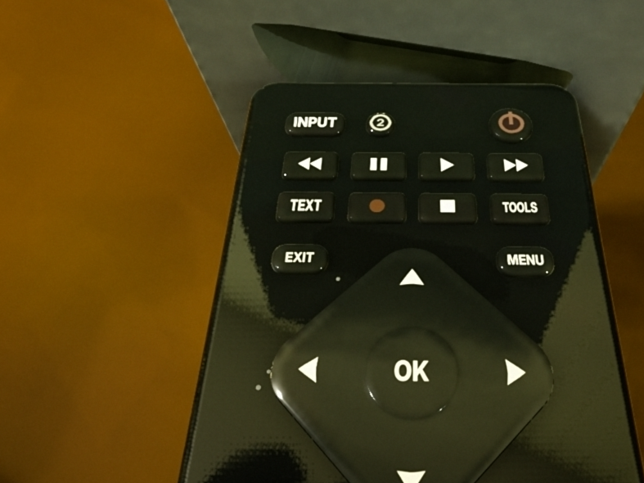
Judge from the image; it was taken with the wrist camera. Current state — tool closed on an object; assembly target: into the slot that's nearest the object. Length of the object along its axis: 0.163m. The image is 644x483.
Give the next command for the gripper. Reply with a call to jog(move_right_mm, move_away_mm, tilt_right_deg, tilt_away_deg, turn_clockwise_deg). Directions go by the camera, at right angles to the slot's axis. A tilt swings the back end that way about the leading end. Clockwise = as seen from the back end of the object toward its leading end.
jog(-2.4, -2.0, -10, 8, 0)
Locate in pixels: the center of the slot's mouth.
[407, 84]
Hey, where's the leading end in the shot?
[412, 117]
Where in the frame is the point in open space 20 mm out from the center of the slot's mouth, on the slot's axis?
[383, 176]
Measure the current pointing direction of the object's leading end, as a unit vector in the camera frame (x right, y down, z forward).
[0.02, -0.84, 0.54]
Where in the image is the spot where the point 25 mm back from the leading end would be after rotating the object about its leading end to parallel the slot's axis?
[382, 239]
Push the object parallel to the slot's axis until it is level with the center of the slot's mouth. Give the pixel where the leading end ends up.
[418, 93]
